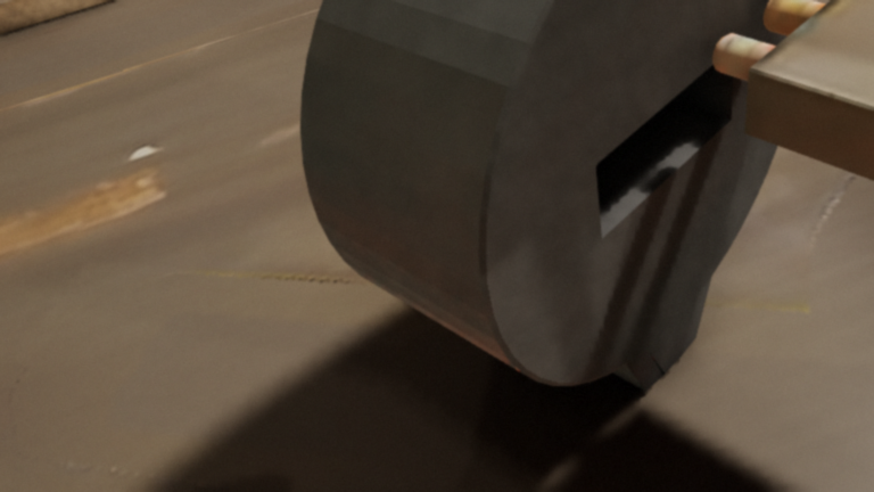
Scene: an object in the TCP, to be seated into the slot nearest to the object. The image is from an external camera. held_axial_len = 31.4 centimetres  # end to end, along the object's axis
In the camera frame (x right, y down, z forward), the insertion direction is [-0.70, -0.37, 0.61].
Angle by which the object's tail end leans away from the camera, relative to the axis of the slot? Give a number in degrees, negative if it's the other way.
-0.6
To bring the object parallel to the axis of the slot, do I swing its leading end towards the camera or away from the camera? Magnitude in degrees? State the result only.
towards, 0.6°
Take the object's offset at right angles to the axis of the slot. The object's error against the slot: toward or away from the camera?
Away
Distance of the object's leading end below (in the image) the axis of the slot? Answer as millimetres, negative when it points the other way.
-27.0
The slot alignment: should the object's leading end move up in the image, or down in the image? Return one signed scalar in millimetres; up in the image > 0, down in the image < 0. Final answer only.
-27.0
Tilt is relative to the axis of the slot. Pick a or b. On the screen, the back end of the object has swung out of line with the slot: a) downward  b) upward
a
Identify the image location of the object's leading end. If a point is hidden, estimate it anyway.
(746, 30)
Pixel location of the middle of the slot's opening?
(669, 140)
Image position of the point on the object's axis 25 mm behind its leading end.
(856, 62)
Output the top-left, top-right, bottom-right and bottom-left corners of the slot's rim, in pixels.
(595, 165), (734, 46), (731, 119), (601, 238)
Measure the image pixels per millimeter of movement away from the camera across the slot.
2.2
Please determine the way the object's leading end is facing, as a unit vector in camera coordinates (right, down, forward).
[-0.68, -0.40, 0.61]
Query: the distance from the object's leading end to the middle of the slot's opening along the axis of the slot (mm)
2.4 mm
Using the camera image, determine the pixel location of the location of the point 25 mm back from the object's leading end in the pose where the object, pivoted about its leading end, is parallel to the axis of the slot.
(858, 58)
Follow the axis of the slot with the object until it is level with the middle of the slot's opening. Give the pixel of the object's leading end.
(737, 28)
